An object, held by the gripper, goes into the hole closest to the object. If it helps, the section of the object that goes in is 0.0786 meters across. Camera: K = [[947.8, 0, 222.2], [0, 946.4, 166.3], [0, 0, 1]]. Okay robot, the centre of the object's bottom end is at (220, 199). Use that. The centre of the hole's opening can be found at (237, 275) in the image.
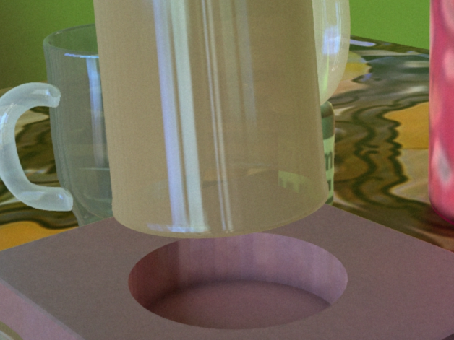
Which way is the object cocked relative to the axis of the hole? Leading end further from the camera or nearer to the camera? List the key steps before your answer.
If it were straight, the object would be seen about 69° from end-on
It's seen about 71° from end-on
Its back end leans 71 - 69 = 2° further from the camera, so its leading end points nearer to the camera
Answer: nearer
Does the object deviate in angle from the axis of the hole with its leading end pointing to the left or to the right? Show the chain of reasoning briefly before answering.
Leading end at (220, 199)
50 mm back along its center line: (208, 65)
If it were straight, that would be at (217, 66)
The difference has a component of 8.8 px to the left
At about 2.87 px/mm, that's 8.8 / 2.87 = 3.1 mm
Its back end leans asin(3.1 / 50) = 4° that way, so its leading end points to the right
Answer: right
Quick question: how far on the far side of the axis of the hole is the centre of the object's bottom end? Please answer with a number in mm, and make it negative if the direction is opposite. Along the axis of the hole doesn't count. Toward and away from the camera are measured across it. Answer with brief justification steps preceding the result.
Leading end at (220, 199), hole at (237, 275)
Gap along the axis ≈ 28.8 mm
Pushed straight in, it lands at (222, 271)
Its miss has a component of 4.4 px further from the camera
Scale that way ≈ 1.18 px/mm
Offset = 4.4 / 1.18 = 3.7 mm
Answer: 3.7
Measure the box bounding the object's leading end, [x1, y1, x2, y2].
[113, 167, 328, 239]
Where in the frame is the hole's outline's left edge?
(128, 277)
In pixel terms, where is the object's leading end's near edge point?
(220, 238)
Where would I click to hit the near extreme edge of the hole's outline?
(239, 329)
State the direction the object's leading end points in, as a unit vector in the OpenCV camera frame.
[0.09, 0.95, 0.29]
